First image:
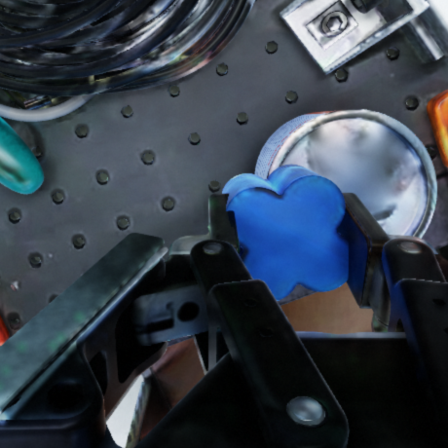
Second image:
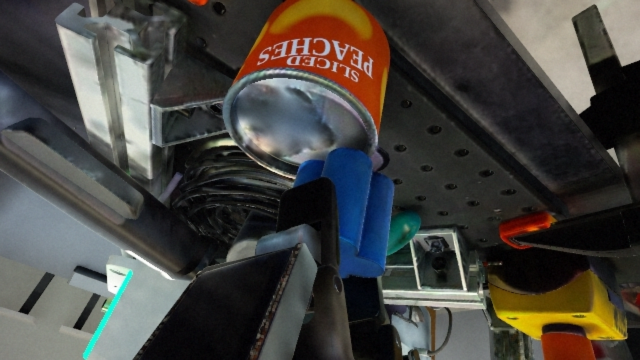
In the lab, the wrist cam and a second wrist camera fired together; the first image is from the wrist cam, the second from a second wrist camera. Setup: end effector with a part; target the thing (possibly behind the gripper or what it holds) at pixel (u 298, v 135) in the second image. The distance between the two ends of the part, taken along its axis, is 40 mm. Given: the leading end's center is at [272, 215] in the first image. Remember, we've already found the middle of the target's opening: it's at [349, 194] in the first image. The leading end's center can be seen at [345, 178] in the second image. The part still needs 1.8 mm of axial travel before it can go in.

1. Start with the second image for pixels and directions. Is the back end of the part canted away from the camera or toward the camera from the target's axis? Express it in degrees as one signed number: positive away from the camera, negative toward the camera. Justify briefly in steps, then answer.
Leading end at [345, 178]
10 mm back along its center line: [341, 196]
If it were straight, that would be at [342, 196]
The difference has a component of 0.0 px away from the camera
At about 1.25 px/mm, that's 0.0 / 1.25 = 0.0 mm
Its back end leans asin(0.0 / 10) = 0° that way
=> 0

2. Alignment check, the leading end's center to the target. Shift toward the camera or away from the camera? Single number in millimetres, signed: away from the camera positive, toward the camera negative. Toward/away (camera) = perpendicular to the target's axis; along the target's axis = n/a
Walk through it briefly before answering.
The second image: leading end at [345, 178], target at [298, 135]
The first image: leading end at [272, 215], target at [349, 194]
Let g be the gap along the axis, d the offset away from the second image's camera, and s the offset to the right in the second image
s ≈ 24.6 mm
In the second image it looks 11.0 mm out along the axis: 0.76 g + 0.65 d - 0.07 s = 11.0
In the first image it looks -20.2 mm out along the axis: 0.31 g - 0.94 d - 0.16 s = -20.2
Solving: g = 1.5 mm, d = 17.8 mm
=> -17.8

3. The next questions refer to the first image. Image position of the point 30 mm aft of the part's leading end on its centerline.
[284, 233]

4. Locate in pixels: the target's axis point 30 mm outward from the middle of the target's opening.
[375, 208]

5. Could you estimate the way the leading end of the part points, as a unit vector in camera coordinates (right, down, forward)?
[0.05, -0.14, 0.99]

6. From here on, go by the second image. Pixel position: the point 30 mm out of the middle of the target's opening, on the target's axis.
[277, 195]

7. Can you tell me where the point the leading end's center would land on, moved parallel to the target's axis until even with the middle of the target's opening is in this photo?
[346, 175]

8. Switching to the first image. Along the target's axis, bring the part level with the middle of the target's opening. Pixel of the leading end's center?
[272, 214]
